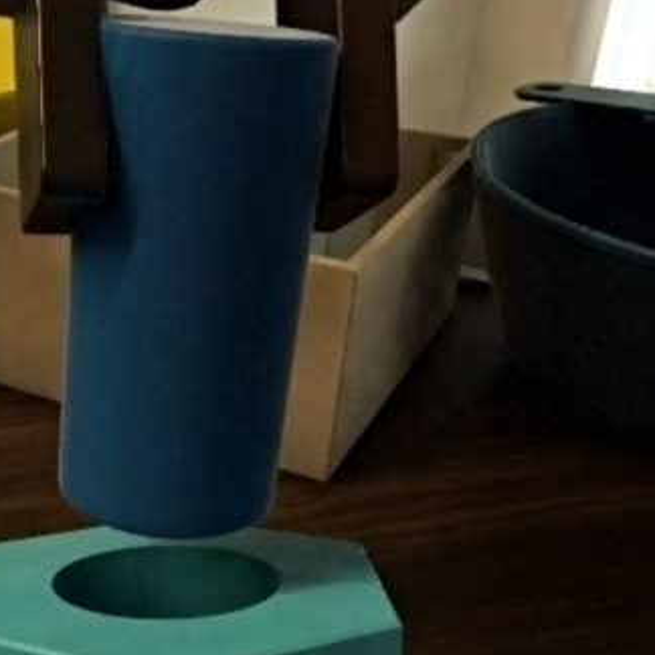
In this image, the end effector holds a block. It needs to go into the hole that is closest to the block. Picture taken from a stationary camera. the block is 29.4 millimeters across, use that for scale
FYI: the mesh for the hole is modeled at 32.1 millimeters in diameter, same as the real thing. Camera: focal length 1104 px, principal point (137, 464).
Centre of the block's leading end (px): (165, 490)
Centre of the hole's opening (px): (166, 578)
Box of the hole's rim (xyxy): [52, 545, 282, 619]
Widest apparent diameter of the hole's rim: 230 px
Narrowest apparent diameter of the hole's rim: 74 px
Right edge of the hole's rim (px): (281, 576)
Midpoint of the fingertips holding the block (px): (201, 213)
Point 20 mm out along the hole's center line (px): (163, 438)
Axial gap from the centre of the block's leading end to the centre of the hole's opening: 12.8 mm
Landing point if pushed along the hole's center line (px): (167, 579)
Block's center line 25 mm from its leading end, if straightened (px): (162, 306)
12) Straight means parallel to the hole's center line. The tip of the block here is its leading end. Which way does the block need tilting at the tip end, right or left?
Right
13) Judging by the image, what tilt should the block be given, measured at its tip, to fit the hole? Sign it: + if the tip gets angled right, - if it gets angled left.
6°
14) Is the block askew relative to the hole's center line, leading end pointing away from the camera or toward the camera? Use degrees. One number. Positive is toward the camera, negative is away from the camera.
-12
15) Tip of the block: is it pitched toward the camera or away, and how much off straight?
Away, 12°
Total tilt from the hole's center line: 14 deg
